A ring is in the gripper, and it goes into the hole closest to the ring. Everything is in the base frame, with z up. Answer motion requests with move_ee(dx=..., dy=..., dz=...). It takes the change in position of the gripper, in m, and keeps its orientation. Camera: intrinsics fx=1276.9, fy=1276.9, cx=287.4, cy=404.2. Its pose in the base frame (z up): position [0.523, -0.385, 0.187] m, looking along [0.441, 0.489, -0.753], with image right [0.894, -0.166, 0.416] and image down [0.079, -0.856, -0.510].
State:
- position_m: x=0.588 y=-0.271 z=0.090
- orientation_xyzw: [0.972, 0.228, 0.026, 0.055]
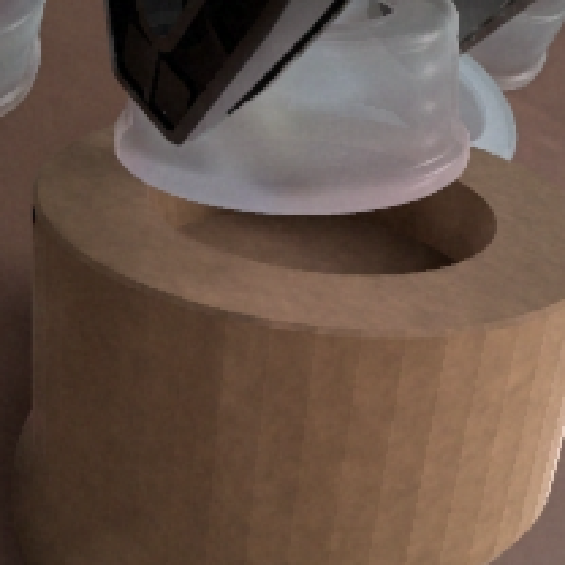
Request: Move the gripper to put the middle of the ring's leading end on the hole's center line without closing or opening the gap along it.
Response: move_ee(dx=0.004, dy=-0.001, dz=0.002)
